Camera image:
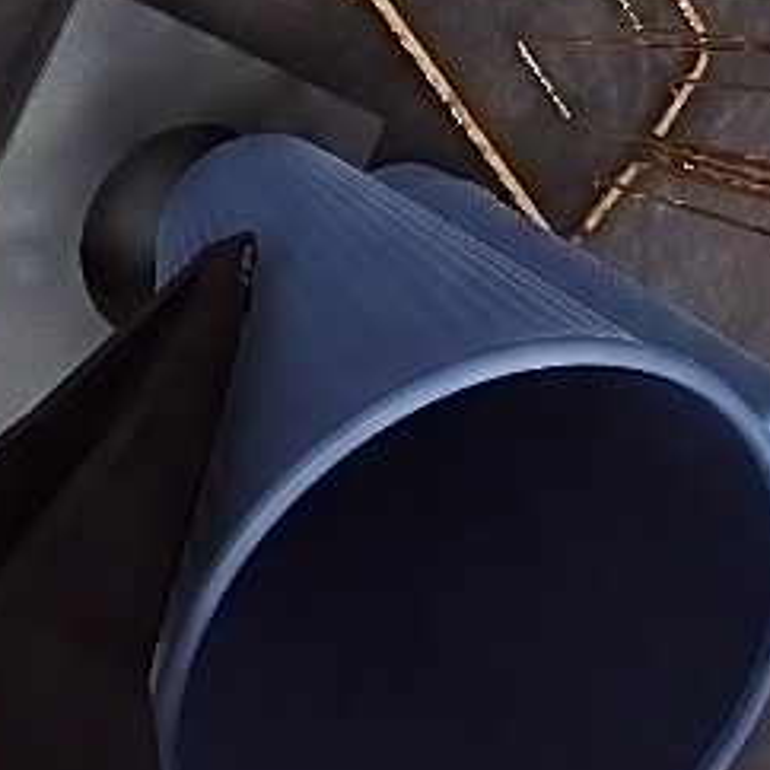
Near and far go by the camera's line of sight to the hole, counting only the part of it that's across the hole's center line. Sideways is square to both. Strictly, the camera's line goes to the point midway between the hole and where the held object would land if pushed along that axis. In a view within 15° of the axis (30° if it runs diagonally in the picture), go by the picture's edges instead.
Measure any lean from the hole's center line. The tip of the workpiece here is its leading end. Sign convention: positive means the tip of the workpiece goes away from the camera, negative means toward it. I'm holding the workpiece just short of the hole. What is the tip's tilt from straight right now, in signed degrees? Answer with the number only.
2.7
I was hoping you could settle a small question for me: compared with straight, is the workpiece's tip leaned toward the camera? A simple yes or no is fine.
No
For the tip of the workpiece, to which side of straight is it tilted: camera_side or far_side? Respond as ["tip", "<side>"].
["tip", "far_side"]
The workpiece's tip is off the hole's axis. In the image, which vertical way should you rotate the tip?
Down
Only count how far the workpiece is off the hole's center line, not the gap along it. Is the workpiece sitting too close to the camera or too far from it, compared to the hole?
Too far
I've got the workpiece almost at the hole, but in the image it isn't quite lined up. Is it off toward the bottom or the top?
top
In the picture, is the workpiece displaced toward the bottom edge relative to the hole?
No
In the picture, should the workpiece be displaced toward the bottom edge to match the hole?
Yes
